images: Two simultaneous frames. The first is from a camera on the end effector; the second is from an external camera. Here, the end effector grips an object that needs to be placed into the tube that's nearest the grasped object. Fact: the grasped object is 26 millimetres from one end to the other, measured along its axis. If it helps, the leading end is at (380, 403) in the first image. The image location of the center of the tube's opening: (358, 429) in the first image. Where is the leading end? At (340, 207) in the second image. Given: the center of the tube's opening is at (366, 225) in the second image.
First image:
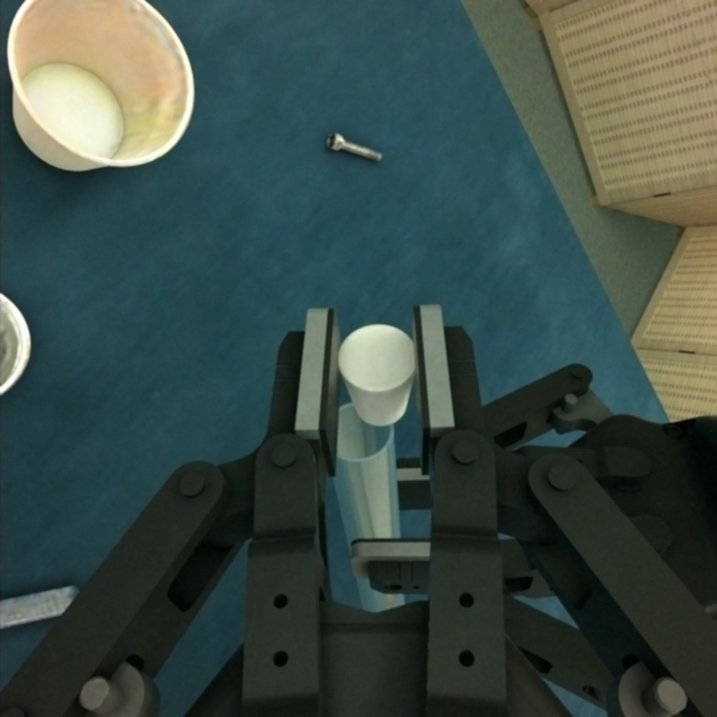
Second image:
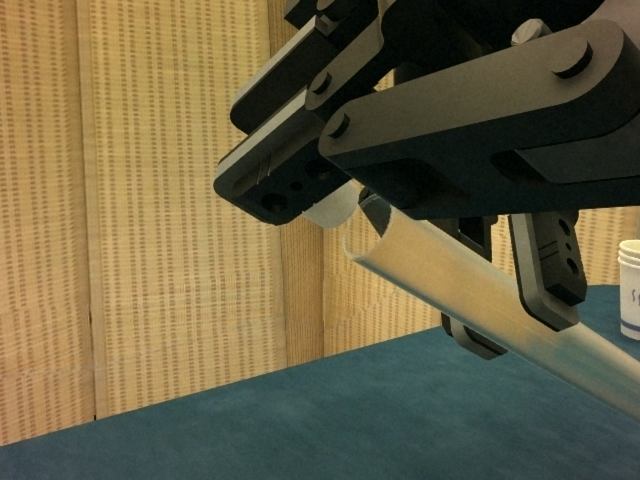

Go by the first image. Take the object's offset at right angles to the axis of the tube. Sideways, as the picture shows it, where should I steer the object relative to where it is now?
Further left

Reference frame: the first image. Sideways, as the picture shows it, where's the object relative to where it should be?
Too far right

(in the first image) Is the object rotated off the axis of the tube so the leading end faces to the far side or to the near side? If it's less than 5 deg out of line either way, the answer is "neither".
far side

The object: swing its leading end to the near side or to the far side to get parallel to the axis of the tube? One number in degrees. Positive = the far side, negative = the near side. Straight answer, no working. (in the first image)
-7

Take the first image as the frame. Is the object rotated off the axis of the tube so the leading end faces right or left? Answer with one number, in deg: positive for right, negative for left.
0

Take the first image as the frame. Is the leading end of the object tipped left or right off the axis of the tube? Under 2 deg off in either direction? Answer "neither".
neither

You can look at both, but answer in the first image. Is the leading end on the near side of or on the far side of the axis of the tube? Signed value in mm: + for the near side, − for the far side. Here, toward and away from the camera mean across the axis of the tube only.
-5

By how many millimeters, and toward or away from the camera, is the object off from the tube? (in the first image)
5 mm away from the camera.
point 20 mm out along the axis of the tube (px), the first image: (352, 389)
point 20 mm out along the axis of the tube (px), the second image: (311, 191)
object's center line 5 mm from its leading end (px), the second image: (328, 198)
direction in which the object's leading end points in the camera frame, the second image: [0.68, 0.50, 0.54]
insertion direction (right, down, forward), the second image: [0.76, 0.44, 0.48]
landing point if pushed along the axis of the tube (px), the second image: (353, 215)
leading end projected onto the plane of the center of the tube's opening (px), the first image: (381, 413)

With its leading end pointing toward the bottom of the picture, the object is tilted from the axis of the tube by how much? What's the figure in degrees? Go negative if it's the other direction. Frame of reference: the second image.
+6
